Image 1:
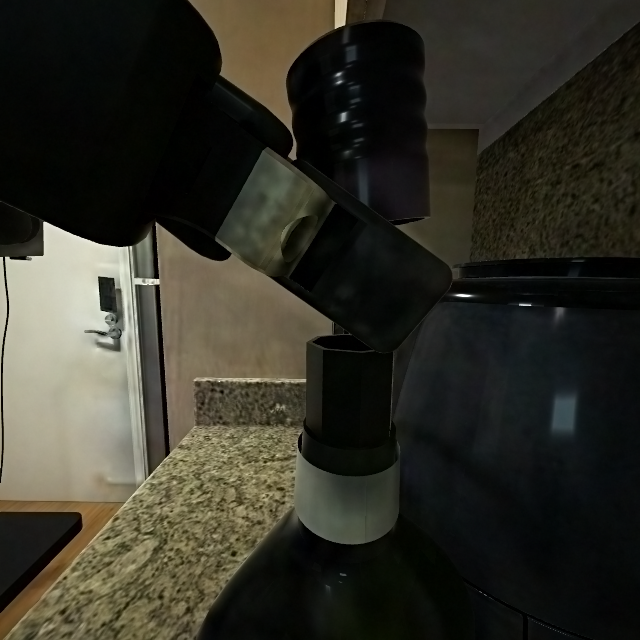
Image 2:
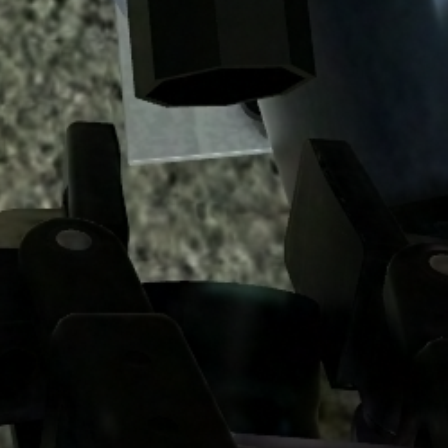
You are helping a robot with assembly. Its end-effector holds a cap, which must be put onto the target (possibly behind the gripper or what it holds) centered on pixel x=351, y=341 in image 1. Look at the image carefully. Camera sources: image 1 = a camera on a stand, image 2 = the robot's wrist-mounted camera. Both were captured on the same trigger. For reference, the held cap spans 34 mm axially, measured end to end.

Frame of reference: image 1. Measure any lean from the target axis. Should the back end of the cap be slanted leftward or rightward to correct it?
It should be slanted rightward.

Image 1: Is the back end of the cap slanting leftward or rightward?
It slants leftward.

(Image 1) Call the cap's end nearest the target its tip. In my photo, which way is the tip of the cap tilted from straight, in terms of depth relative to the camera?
Away from the camera

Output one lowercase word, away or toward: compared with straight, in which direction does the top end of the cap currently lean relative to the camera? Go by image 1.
toward

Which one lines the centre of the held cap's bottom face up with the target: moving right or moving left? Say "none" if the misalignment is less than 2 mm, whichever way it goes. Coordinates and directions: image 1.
left

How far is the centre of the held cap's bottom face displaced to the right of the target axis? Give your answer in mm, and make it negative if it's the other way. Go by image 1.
3.0

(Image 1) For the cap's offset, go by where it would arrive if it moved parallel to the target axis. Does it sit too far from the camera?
No.

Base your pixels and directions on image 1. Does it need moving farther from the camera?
Yes.
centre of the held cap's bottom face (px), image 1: (366, 228)
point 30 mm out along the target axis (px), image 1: (354, 234)
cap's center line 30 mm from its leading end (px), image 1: (353, 92)
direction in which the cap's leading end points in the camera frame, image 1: [0.14, 0.96, 0.24]
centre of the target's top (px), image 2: (223, 87)
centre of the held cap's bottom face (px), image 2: (208, 303)
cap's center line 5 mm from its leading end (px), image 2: (207, 338)
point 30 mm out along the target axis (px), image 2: (244, 294)
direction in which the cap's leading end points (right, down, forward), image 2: [0.08, -0.95, 0.30]
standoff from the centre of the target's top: 30.9 mm
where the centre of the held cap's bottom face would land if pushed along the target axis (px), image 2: (188, 94)
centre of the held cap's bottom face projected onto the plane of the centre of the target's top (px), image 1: (362, 345)

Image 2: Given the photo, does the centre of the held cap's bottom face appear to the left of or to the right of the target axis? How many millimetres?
left, 5.2 mm

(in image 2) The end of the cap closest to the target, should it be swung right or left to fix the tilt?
It should be swung left.

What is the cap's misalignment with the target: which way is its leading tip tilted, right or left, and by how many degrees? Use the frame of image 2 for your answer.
Right, 6.3 degrees
